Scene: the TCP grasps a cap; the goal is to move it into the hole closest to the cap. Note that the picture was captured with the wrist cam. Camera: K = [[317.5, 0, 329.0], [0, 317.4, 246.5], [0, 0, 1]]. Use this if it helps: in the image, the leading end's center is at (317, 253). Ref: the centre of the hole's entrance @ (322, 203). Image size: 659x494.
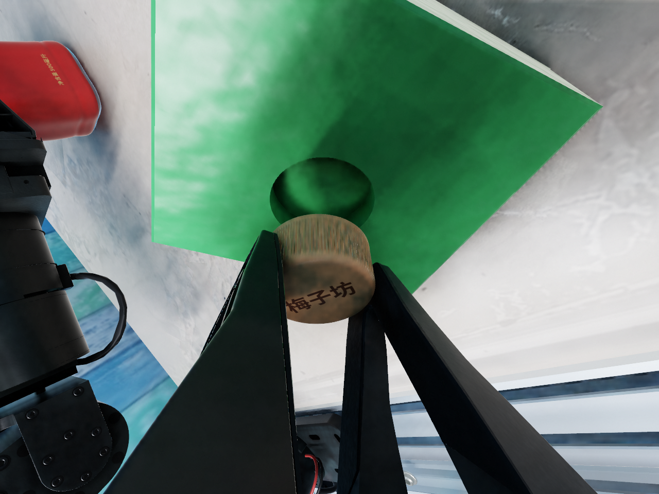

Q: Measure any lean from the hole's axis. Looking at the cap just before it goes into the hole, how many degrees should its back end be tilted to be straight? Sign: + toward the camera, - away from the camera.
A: -2°
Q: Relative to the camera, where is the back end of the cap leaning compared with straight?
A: Toward the camera
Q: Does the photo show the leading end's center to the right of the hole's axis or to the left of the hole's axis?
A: left
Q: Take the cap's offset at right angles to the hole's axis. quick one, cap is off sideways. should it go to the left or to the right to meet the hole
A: to the right
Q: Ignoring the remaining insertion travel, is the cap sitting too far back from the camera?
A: Yes.
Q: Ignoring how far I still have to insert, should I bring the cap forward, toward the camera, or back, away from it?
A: I should bring it forward.
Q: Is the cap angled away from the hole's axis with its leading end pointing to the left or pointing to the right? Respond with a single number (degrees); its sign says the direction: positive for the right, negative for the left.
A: -1
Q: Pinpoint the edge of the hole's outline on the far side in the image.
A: (322, 239)
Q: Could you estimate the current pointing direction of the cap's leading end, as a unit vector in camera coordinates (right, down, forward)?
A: [-0.05, -0.71, 0.70]
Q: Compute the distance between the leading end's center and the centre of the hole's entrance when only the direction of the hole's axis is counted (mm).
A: 15.3 mm
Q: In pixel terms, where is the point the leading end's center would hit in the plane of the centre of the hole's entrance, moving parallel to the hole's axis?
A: (317, 218)
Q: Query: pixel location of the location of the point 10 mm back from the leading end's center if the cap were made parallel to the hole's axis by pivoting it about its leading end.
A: (317, 281)
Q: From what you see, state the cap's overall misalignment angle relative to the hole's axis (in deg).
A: 2°
